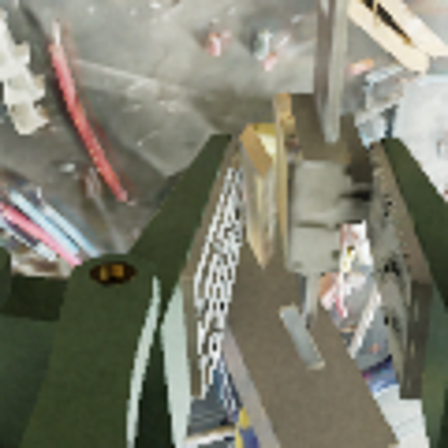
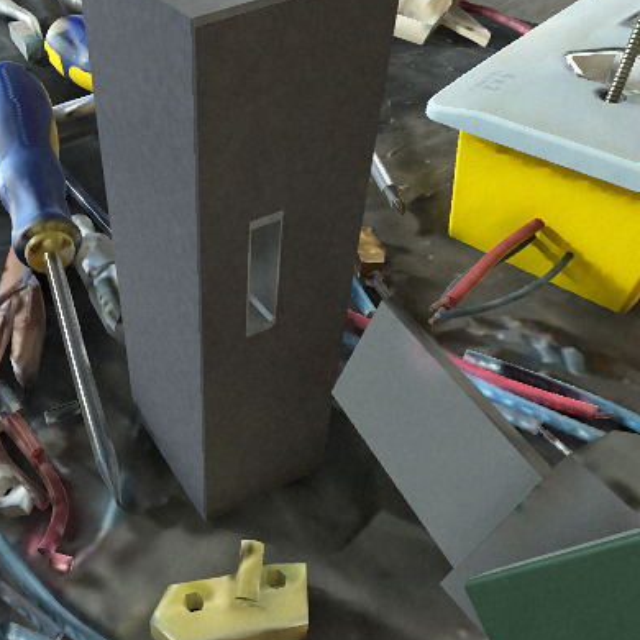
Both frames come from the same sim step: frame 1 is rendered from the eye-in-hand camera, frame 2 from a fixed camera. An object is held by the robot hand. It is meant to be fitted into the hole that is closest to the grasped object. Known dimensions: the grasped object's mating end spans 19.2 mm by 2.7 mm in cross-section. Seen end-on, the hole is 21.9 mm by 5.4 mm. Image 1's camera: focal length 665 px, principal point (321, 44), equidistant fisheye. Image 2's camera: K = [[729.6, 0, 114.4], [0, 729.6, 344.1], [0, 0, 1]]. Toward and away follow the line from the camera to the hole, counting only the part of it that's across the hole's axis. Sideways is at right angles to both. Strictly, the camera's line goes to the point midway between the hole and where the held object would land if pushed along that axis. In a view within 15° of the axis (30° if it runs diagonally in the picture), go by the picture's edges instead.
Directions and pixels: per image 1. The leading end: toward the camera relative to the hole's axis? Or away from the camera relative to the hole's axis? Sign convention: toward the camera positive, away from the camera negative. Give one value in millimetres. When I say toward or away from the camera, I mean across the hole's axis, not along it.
3.5

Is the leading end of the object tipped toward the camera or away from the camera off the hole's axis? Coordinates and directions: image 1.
Toward

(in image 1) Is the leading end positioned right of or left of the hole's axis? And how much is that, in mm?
Right, 0.4 mm

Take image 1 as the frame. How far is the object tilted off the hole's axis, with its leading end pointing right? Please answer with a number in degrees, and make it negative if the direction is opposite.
0

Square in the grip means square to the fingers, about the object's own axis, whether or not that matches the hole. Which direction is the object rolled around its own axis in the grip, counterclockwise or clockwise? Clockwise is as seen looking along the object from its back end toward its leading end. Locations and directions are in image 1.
Counterclockwise

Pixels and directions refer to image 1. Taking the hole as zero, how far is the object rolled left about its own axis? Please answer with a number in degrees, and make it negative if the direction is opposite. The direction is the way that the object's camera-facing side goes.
14

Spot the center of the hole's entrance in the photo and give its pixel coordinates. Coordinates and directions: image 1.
(301, 336)

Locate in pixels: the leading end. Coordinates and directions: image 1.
(304, 305)

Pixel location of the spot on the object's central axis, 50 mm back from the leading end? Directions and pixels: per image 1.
(314, 167)

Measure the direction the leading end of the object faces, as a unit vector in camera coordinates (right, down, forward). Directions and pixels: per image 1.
[-0.06, 0.89, 0.45]

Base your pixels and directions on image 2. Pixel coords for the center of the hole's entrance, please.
(263, 278)

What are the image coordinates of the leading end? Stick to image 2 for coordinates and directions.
(358, 344)

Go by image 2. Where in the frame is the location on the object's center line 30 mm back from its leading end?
(508, 519)

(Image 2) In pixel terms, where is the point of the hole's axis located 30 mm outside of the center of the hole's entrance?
(381, 396)

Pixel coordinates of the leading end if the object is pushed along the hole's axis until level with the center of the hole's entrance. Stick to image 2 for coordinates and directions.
(270, 260)

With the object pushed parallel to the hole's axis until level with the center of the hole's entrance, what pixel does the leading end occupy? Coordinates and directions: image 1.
(301, 346)
